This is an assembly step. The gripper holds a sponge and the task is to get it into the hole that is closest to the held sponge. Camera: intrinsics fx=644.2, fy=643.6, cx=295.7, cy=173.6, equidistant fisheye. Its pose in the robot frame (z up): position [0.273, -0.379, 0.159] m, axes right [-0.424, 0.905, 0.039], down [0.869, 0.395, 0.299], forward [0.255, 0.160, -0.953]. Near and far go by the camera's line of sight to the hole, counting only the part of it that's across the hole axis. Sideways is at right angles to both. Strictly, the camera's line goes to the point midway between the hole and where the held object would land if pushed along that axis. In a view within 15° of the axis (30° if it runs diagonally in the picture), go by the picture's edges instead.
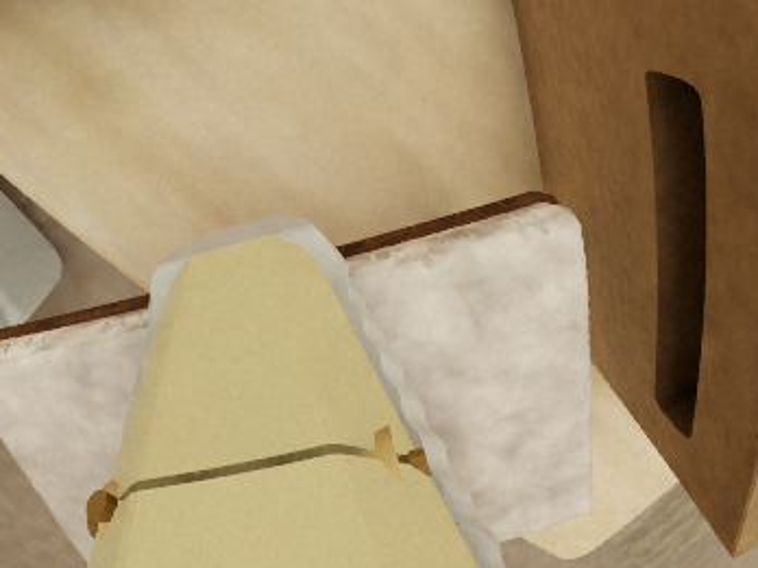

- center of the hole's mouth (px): (679,275)
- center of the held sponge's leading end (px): (586,368)
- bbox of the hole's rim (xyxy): [643, 67, 701, 447]
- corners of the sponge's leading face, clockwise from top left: (555,187), (588,216), (600,508), (578,467)
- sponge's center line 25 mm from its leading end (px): (457,410)
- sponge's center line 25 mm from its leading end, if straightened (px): (457,410)
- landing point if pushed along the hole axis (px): (679,333)

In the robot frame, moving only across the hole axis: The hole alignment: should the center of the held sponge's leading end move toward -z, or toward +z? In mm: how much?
-z, 0.3 mm

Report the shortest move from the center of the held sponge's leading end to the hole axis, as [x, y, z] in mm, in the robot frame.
[-9.9, -8.3, -0.3]

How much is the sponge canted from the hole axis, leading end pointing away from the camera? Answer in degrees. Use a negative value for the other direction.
-1

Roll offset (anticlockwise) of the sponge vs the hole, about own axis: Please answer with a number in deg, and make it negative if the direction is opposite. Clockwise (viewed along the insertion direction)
0

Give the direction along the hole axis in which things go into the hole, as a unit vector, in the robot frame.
[-0.64, 0.77, 0.00]

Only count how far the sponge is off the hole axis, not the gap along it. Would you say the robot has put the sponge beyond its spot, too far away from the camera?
Yes

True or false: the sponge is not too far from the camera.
False
